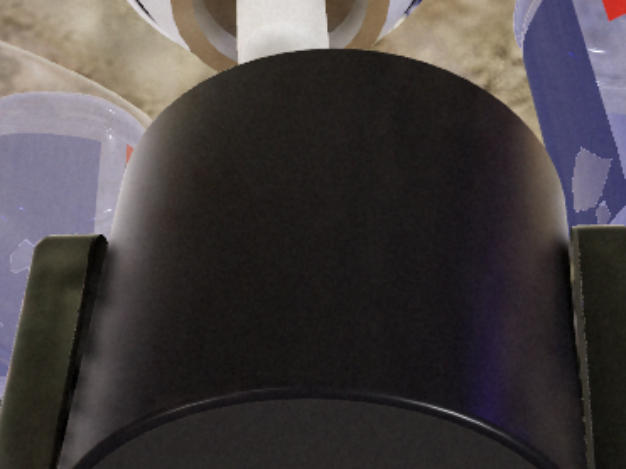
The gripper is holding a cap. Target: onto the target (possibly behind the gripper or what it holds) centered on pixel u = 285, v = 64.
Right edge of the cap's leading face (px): (565, 227)
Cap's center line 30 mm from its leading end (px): (330, 430)
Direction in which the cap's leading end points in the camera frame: [0.02, -0.67, 0.74]
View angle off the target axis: 37.6°
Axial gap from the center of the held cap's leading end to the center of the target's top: 30.9 mm
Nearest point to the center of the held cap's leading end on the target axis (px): (294, 228)
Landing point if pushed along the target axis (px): (327, 64)

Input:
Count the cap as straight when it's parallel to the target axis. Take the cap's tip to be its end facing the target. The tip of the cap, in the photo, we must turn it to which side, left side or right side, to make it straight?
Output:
left

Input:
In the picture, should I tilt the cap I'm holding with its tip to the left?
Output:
Yes

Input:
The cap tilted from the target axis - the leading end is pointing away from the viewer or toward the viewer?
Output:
Away

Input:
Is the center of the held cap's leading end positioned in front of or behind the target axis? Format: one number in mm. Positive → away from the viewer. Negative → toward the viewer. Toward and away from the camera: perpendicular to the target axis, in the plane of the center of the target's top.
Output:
0.5

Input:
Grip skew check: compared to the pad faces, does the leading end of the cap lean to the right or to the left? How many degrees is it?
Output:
Right, 0.4°
